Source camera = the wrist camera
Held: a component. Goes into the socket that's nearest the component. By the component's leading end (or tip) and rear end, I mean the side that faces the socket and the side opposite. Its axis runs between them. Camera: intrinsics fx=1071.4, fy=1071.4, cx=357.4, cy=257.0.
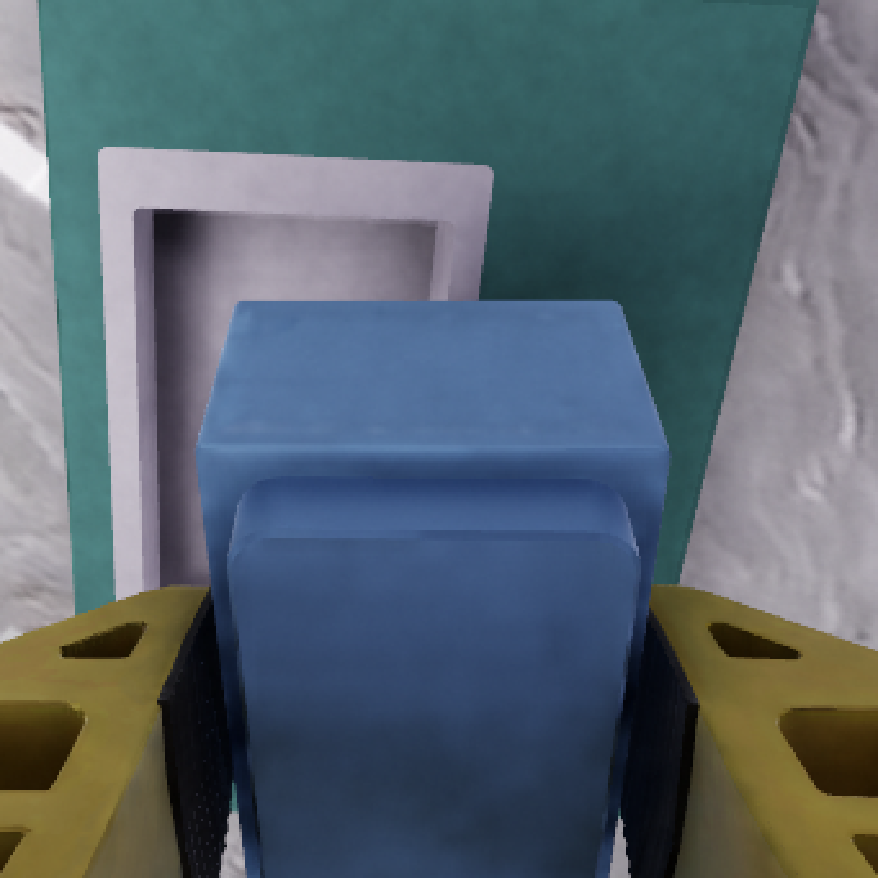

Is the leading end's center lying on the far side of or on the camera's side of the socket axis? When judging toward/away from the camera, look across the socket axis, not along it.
camera's side
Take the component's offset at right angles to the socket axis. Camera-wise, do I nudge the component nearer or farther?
farther
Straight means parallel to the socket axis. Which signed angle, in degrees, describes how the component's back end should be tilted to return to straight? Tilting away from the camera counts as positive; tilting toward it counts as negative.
-3.6°
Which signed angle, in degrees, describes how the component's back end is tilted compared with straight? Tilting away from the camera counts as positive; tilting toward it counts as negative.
+3.6°
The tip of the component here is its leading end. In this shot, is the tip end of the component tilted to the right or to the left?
It's tilted to the right.
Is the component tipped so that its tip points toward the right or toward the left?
Its tip points toward the right.
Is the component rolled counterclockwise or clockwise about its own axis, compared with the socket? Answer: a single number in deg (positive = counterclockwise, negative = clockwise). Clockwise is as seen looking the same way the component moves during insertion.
4.9
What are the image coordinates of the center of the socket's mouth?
[285, 470]
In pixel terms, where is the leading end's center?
[423, 585]
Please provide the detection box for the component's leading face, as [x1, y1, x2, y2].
[232, 299, 622, 801]
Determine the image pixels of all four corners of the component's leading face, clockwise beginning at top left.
[232, 299], [622, 299], [567, 801], [278, 795]
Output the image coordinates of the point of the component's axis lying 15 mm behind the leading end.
[426, 720]
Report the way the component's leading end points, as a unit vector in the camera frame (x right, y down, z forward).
[0.04, -0.48, 0.88]
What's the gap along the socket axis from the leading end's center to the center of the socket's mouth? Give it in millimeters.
26.9 mm
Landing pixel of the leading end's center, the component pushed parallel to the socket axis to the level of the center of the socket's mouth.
[403, 427]
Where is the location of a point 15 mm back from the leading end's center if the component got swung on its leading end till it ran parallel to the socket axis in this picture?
[439, 711]
